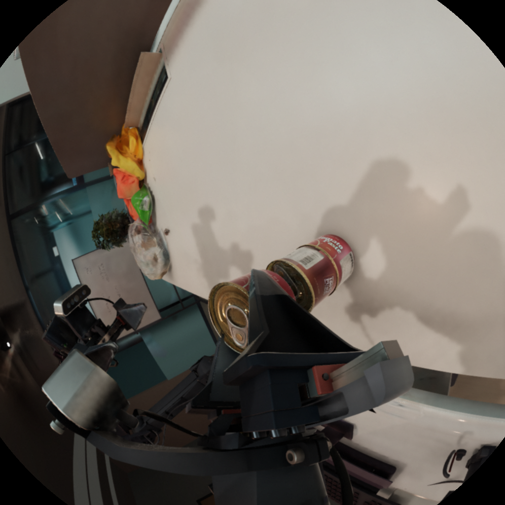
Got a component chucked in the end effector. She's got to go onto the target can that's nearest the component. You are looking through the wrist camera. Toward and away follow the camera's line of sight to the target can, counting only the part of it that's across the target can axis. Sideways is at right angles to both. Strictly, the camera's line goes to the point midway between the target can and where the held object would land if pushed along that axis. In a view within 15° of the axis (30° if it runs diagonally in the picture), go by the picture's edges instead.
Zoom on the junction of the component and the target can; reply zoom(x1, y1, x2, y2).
zoom(200, 230, 350, 380)
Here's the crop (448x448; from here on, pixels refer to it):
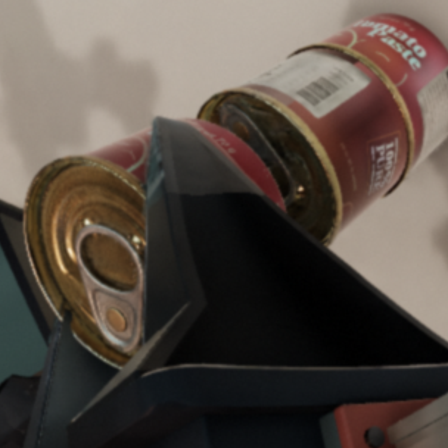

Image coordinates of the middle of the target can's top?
x=258, y=180

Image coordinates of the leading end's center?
x=206, y=212

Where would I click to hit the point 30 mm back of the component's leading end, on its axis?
x=129, y=259

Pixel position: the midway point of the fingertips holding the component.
x=134, y=202

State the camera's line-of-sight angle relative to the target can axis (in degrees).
54°

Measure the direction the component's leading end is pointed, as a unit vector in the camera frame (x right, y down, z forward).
[0.65, -0.20, 0.73]

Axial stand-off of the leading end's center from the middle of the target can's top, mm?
19.6 mm

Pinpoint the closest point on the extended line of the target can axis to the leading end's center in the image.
x=207, y=214

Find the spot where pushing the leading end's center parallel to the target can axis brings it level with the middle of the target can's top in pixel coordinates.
x=257, y=179

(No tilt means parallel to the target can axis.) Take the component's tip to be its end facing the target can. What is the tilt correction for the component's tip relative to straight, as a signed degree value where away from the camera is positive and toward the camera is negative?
-16°

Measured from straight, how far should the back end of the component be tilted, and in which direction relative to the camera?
16°, away from the camera

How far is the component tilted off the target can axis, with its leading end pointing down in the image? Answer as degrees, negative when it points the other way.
1

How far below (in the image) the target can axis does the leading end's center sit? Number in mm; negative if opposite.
-0.5
